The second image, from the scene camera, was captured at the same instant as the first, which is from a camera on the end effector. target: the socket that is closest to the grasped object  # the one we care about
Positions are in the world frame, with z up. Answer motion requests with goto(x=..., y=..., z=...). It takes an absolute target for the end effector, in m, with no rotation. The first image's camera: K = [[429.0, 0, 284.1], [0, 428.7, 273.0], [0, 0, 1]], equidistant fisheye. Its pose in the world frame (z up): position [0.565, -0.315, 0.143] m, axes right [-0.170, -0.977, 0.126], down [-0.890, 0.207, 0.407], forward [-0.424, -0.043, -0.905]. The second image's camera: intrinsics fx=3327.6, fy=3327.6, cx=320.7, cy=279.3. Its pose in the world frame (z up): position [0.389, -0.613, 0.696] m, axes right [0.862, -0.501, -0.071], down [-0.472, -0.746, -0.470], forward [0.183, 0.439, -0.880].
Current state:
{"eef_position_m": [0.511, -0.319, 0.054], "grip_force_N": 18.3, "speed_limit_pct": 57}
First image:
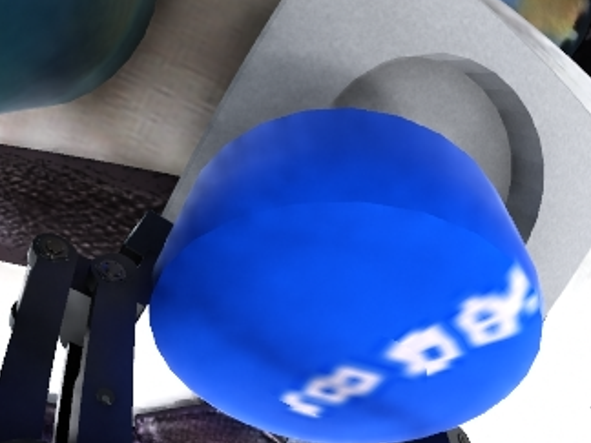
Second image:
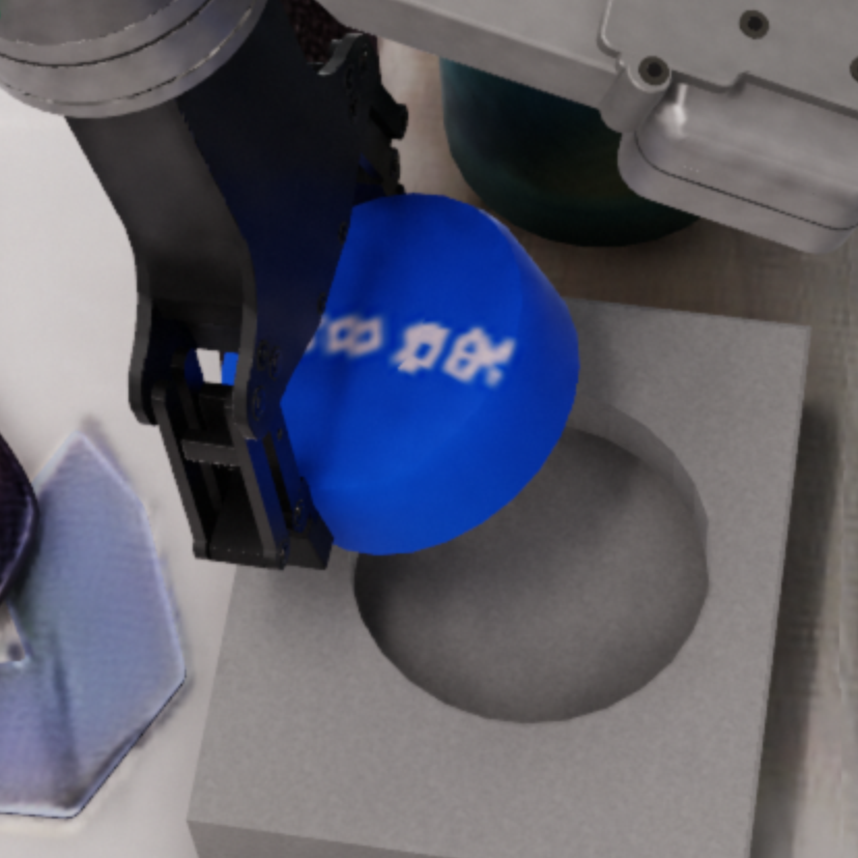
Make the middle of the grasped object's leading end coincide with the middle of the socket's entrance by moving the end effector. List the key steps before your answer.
Now at [0.511, -0.319, 0.054]
Move by [0.005, -0.034, -0.021]
x: 0.511 + 0.005 = 0.516
y: -0.319 - 0.034 = -0.353
z: 0.054 - 0.021 = 0.033
Final answer: goto(x=0.516, y=-0.353, z=0.033)
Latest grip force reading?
18.3 N
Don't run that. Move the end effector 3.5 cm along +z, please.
goto(x=0.511, y=-0.319, z=0.089)
